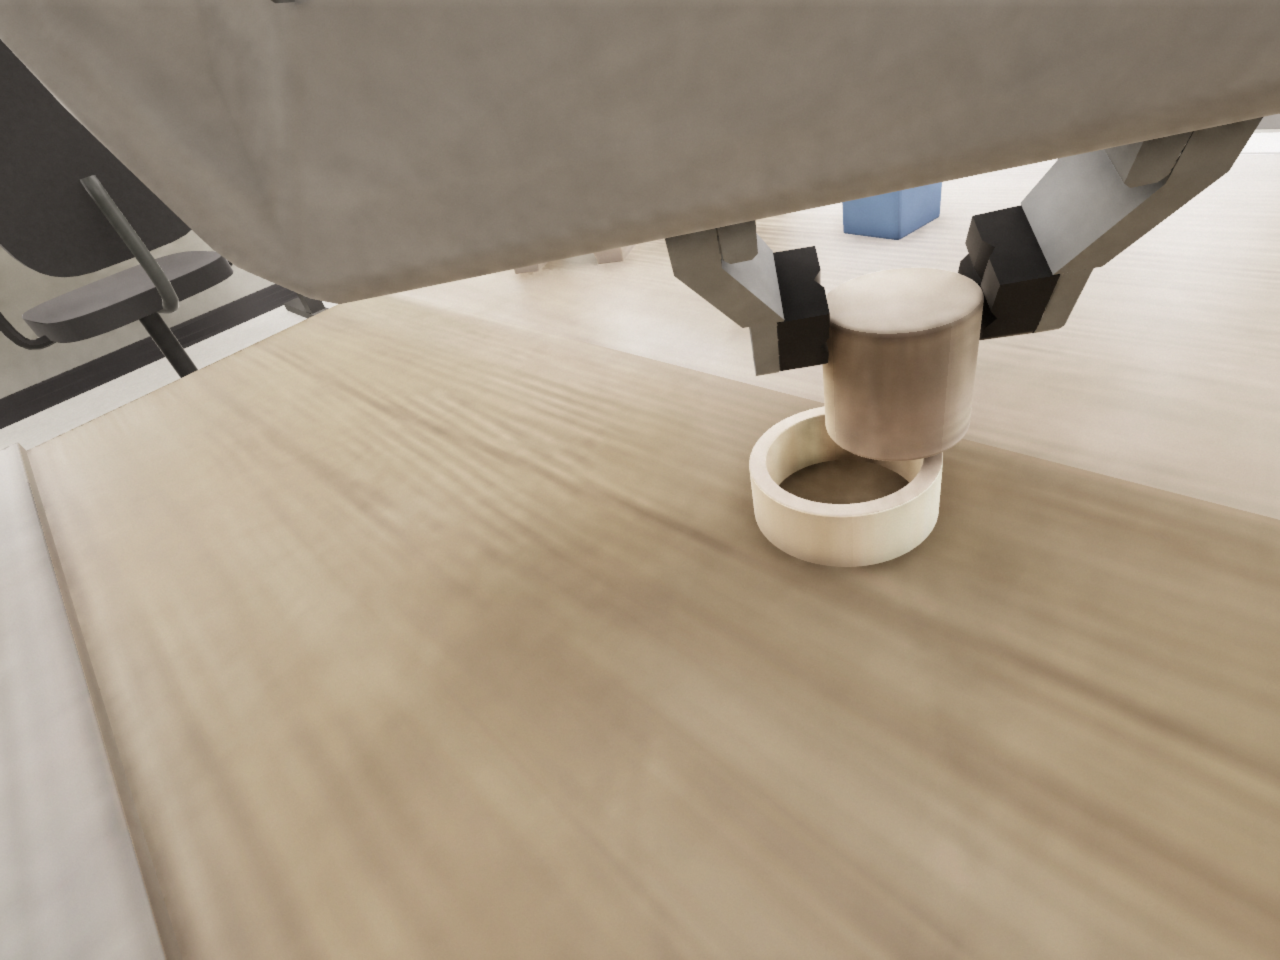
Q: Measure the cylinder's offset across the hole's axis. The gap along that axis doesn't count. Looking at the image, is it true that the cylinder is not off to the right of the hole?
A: No
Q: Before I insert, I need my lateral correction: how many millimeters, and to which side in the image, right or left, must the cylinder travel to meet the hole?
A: 11.0 mm, left
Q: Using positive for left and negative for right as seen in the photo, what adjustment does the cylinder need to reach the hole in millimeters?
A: +11.0 mm
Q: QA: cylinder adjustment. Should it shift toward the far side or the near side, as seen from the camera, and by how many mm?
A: Near side, 7.6 mm
